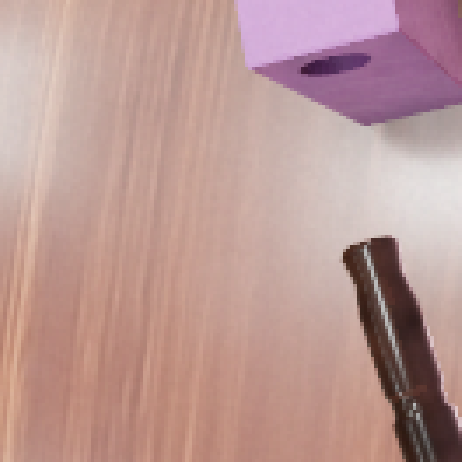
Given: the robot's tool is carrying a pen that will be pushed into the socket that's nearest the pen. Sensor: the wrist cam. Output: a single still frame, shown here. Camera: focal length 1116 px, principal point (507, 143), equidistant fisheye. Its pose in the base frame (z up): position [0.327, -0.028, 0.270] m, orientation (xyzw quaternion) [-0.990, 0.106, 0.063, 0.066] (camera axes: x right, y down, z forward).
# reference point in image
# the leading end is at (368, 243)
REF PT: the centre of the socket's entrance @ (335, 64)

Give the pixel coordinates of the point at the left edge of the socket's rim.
(299, 71)
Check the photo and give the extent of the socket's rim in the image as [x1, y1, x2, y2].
[299, 53, 372, 75]
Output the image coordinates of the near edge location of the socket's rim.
(334, 55)
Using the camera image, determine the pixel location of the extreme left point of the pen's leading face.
(339, 252)
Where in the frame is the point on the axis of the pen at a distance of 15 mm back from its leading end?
(402, 351)
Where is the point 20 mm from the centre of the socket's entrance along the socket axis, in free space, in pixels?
(362, 208)
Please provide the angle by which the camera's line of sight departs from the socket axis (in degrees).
76
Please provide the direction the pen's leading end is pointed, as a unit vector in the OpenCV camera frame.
[-0.31, -0.93, 0.19]
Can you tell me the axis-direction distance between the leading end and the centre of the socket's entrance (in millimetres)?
24.7
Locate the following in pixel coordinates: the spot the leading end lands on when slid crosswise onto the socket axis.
(369, 243)
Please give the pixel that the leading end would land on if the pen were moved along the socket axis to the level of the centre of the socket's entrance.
(334, 64)
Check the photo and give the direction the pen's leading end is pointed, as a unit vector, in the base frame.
[-0.12, 0.99, -0.04]
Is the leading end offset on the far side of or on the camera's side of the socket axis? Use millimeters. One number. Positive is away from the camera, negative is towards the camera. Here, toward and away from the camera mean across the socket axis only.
-0.2
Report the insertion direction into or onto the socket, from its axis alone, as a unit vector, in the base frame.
[0.00, 1.00, 0.00]
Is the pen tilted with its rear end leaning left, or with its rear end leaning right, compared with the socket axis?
Right
